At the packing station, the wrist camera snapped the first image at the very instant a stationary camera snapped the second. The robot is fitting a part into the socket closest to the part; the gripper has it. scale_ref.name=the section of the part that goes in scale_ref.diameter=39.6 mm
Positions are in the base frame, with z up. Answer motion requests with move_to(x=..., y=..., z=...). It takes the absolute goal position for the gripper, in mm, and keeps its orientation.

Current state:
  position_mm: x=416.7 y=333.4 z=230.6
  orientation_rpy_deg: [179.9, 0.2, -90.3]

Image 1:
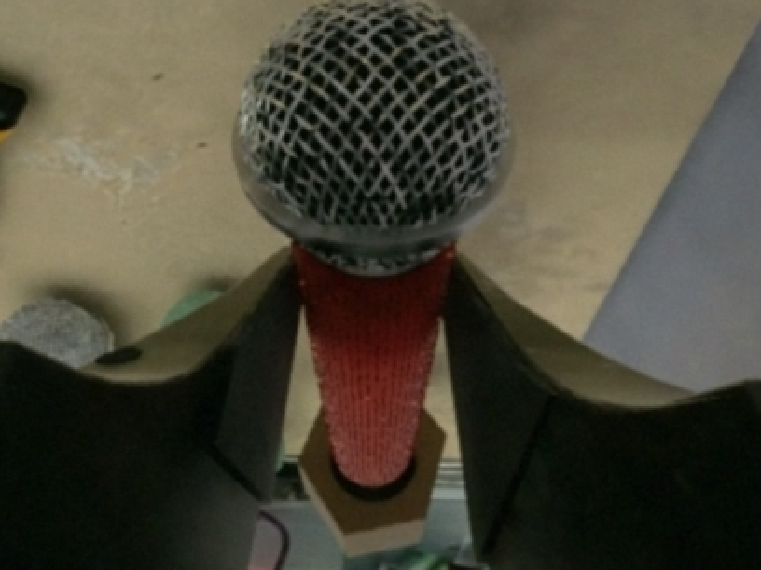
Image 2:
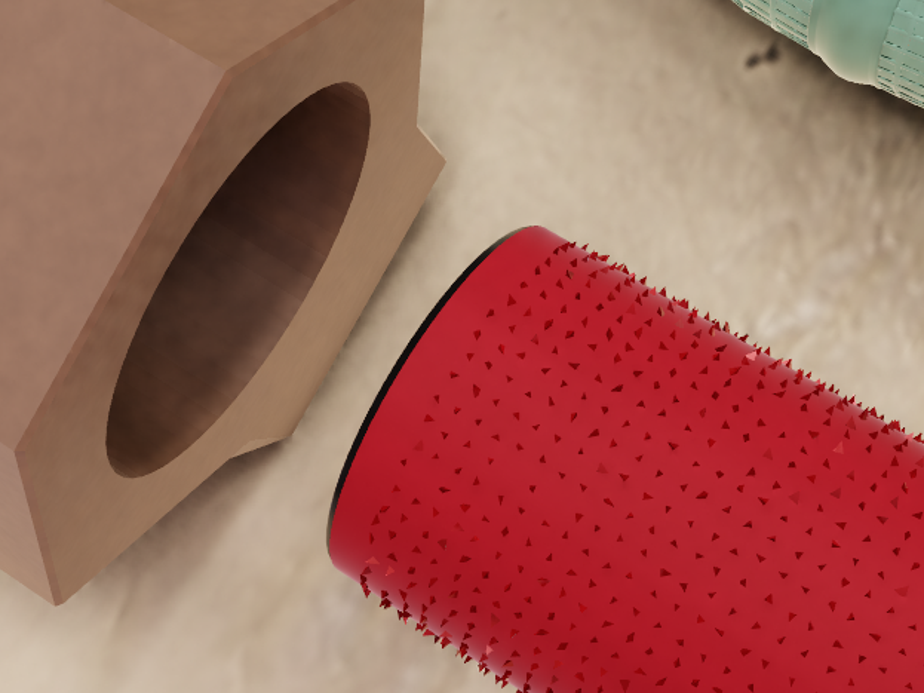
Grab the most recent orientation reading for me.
[179.9, 0.2, -90.3]

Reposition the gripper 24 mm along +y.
move_to(x=416.7, y=357.4, z=230.6)
